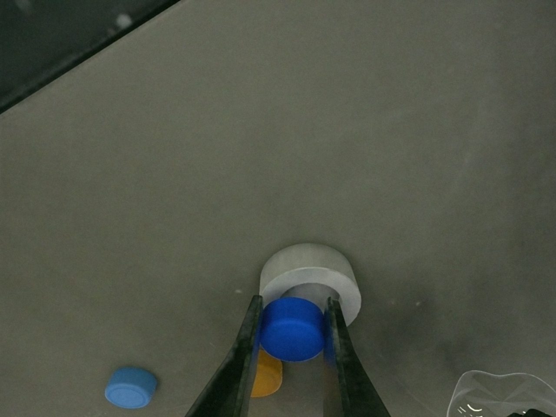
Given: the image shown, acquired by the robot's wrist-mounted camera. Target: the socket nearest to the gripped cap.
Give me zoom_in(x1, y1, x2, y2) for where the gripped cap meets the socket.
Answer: zoom_in(220, 220, 380, 380)
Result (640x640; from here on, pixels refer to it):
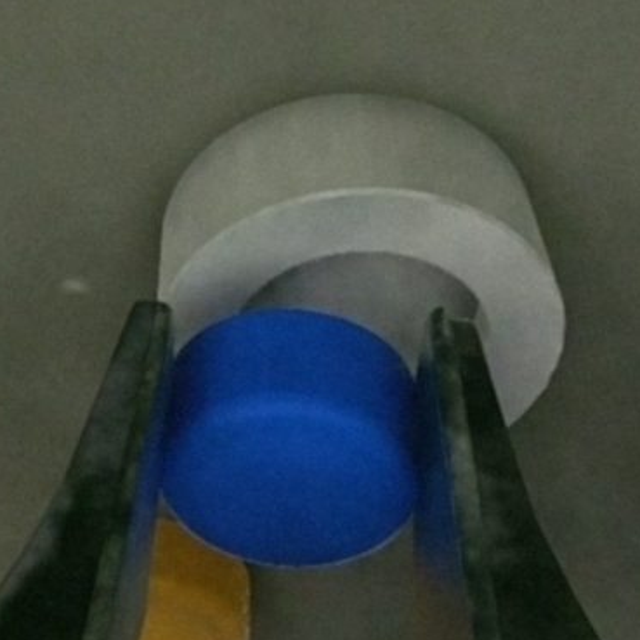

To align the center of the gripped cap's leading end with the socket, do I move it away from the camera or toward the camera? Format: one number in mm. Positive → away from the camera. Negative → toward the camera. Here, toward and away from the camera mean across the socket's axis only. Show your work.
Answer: Leading end at (290, 397), socket at (359, 348)
Gap along the axis ≈ 10.4 mm
Pushed straight in, it lands at (287, 332)
Its miss has a component of 21.5 px toward the camera
Scale that way ≈ 5.34 px/mm
Offset = 21.5 / 5.34 = 4.0 mm
=> 4.0

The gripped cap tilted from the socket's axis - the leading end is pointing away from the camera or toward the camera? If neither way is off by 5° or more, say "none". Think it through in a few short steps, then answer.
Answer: Leading end at (290, 397)
10 mm back along its center line: (288, 468)
If it were straight, that would be at (294, 468)
The difference has a component of 0.5 px away from the camera
At about 5.62 px/mm, that's 0.5 / 5.62 = 0.1 mm
Its back end leans asin(0.1 / 10) = 1° that way, so its leading end points toward the camera
=> none

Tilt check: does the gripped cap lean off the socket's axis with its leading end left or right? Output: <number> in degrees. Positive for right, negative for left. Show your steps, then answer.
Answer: Leading end at (290, 397)
10 mm back along its center line: (288, 468)
If it were straight, that would be at (294, 468)
The difference has a component of 6.6 px left
At about 8.59 px/mm, that's 6.6 / 8.59 = 0.8 mm
Its back end leans asin(0.8 / 10) = 5° that way, so its leading end points right
=> 5

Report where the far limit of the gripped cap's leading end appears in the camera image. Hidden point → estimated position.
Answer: (300, 477)

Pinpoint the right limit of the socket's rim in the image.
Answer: (491, 338)

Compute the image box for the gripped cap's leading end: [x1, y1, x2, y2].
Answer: [166, 308, 417, 477]

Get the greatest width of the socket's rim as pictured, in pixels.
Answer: 262

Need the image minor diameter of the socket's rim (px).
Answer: 183

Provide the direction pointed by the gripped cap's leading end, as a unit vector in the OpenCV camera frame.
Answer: [0.07, -0.50, 0.86]

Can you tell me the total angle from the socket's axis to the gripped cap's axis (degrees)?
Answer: 4
